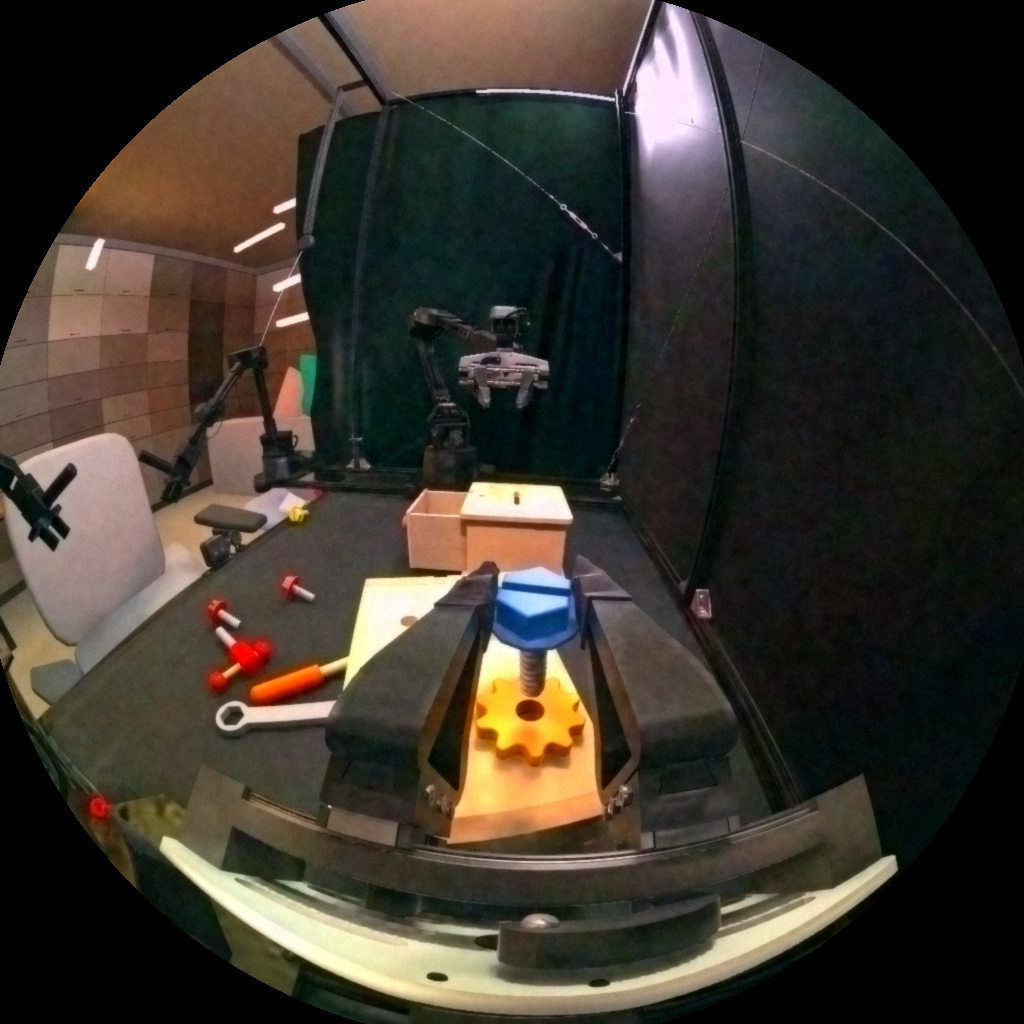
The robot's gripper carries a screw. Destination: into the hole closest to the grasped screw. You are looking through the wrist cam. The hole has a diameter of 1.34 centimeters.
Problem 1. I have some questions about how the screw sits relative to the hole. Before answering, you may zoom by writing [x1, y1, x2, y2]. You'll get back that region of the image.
[440, 610, 610, 780]
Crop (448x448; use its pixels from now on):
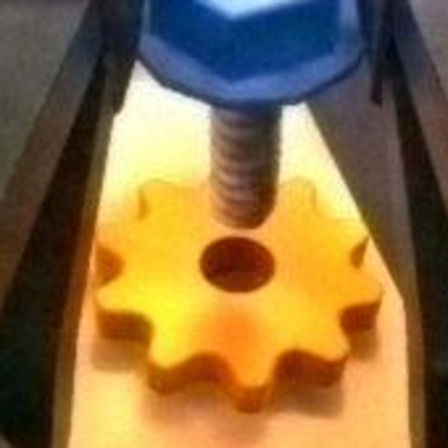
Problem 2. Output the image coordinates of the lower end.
(243,204)
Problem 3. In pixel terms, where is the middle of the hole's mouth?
(237,264)
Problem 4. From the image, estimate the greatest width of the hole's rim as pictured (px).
75 px
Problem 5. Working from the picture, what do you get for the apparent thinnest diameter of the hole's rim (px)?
55 px
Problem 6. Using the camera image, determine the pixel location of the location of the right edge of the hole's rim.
(275,268)
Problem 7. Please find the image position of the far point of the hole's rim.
(241,236)
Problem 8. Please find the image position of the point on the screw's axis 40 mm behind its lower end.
(247,45)
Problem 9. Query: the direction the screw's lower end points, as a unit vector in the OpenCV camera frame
[0.02, 0.88, 0.47]
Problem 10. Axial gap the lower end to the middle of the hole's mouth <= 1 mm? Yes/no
No
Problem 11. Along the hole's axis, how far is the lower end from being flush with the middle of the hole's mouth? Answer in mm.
16.7 mm
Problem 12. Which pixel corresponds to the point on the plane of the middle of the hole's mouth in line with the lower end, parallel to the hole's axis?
(235,263)
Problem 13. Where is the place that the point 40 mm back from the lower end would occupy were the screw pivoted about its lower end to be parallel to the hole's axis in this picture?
(265,22)
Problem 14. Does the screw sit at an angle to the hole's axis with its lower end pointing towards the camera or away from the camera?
Away
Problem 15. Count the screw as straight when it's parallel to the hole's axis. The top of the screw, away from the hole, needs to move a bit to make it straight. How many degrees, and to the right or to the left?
3° to the right
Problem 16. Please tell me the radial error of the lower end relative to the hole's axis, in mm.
0.4 mm
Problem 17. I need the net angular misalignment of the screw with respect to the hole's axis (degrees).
8 deg
